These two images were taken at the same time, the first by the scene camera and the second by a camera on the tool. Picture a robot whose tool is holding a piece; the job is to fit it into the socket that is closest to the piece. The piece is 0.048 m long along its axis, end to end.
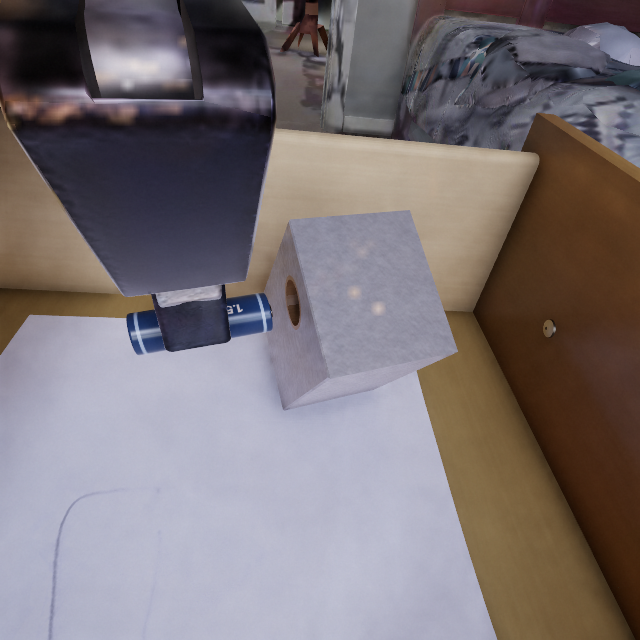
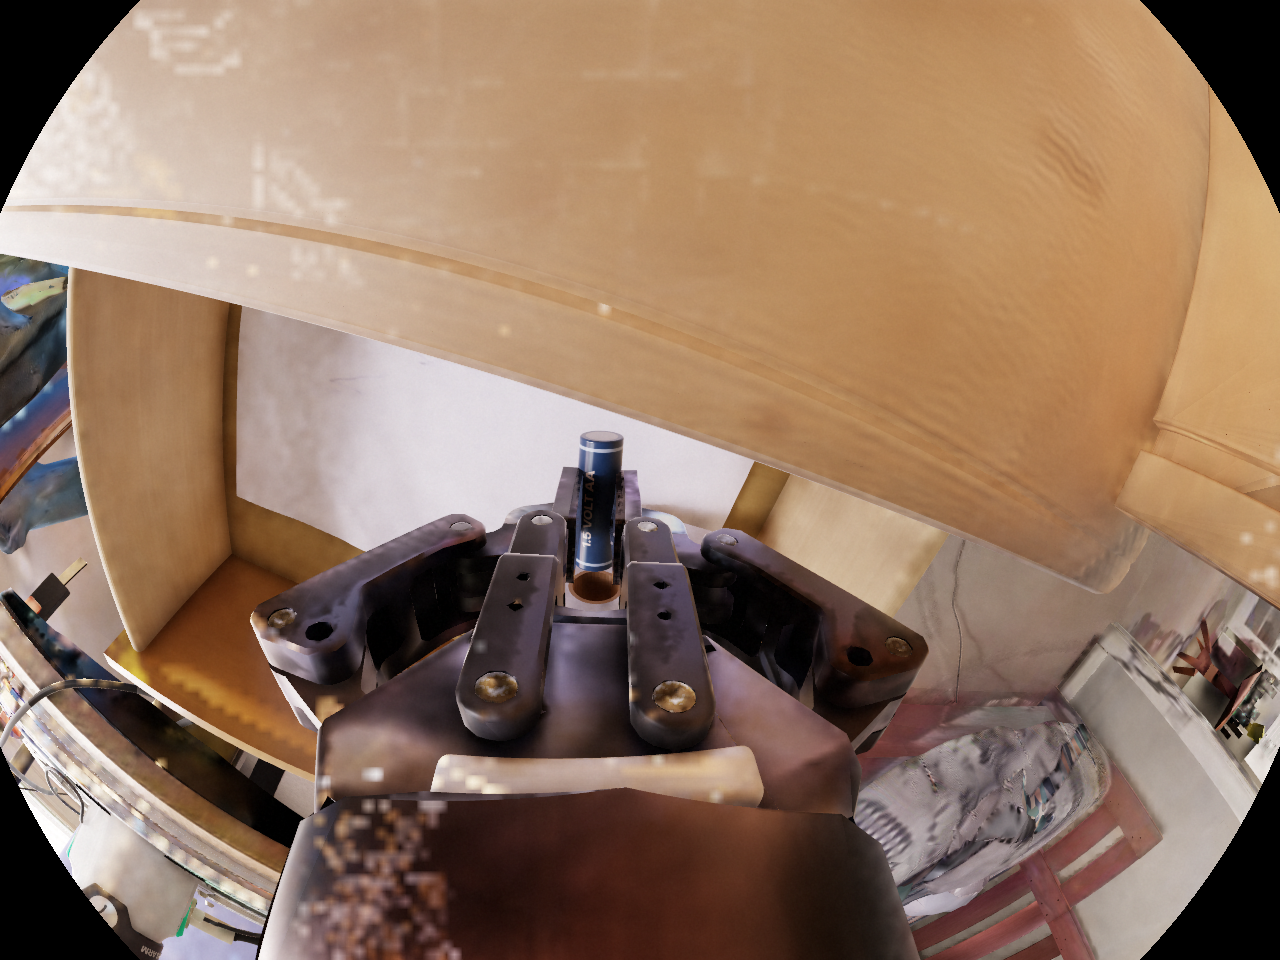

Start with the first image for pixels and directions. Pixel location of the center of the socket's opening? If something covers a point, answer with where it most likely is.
x=292, y=303
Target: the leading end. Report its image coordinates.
x=271, y=311
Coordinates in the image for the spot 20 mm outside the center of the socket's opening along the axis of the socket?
x=239, y=310
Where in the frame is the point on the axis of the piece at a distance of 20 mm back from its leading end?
x=216, y=321
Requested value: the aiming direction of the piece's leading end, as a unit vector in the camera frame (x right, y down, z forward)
[0.95, -0.18, 0.25]
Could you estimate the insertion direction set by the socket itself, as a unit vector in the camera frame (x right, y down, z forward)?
[0.94, -0.15, 0.32]
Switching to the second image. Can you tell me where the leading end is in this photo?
x=593, y=564
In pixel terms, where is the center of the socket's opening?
x=595, y=585
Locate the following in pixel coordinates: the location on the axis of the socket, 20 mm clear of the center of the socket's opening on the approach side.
x=596, y=539
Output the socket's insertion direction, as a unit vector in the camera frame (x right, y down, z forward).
[-0.06, 0.91, 0.42]
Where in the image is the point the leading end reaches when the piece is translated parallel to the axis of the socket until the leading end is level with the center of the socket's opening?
x=593, y=582
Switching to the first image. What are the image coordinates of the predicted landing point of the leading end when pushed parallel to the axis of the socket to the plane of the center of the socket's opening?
x=292, y=308
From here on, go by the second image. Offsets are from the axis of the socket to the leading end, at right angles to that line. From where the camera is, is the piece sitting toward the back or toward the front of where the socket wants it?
back
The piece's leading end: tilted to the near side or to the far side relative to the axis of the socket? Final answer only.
Near side
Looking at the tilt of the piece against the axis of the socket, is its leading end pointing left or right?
Left
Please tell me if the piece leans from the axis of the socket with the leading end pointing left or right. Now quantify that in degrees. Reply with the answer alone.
Left, 2 deg
